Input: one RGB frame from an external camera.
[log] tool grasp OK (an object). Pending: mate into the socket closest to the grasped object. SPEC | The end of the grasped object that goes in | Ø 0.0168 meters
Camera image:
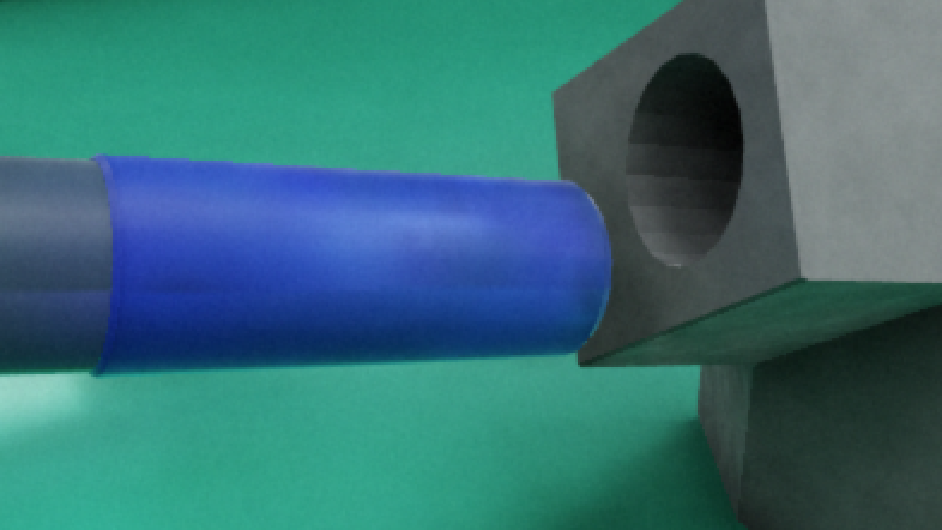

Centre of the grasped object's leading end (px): (573, 267)
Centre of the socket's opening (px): (681, 159)
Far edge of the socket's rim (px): (625, 160)
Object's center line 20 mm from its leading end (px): (368, 266)
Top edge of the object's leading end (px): (576, 180)
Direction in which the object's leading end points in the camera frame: [0.82, 0.02, 0.58]
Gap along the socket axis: 9.4 mm
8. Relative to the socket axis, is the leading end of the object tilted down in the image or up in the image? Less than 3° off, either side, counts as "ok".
ok
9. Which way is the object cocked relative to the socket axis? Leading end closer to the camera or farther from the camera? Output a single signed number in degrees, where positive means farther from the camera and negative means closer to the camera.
-1
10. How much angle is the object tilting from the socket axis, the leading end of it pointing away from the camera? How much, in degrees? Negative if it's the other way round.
-1
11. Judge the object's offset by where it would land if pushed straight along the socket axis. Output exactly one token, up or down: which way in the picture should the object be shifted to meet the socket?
up
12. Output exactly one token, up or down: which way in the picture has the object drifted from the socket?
down
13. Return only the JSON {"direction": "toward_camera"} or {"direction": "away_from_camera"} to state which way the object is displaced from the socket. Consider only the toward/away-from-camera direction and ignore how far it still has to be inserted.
{"direction": "away_from_camera"}
